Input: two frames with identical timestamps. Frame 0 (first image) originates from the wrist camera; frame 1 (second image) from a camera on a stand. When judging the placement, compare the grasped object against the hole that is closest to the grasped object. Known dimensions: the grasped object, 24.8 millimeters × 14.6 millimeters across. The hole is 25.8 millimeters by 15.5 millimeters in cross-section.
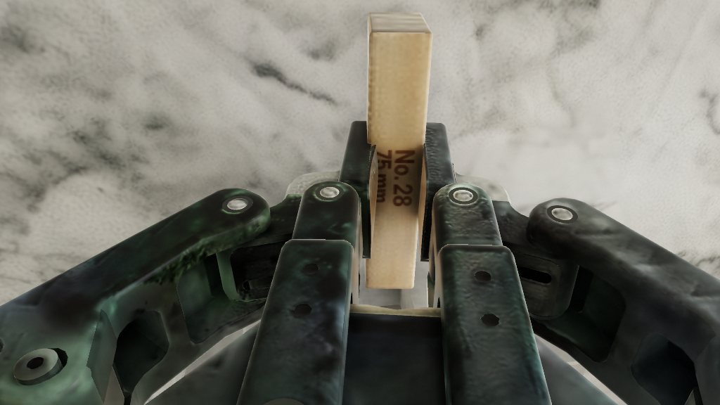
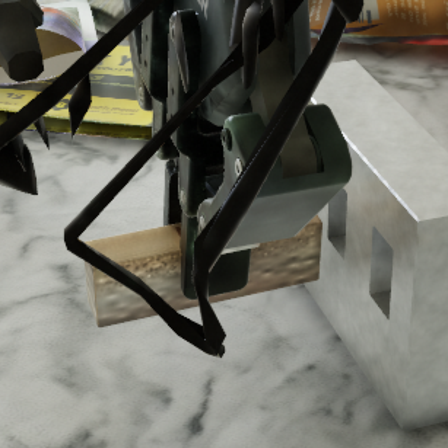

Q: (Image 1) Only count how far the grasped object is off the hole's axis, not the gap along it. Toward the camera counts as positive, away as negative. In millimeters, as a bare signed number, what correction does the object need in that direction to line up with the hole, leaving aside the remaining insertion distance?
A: 8.2
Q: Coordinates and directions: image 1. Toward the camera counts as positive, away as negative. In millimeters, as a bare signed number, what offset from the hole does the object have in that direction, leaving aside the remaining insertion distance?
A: -8.2
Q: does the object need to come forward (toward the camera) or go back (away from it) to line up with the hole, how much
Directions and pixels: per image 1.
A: forward, 8.2 mm
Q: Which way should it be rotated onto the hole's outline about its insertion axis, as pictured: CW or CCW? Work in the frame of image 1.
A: CCW
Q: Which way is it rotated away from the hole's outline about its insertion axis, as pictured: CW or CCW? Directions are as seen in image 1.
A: CW
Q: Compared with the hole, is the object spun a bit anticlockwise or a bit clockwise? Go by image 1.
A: clockwise
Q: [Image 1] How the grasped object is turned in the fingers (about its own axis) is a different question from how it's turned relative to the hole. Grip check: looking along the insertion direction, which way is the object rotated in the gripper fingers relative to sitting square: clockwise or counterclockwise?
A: Counterclockwise
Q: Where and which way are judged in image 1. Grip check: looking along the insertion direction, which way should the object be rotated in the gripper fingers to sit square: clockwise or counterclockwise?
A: Clockwise
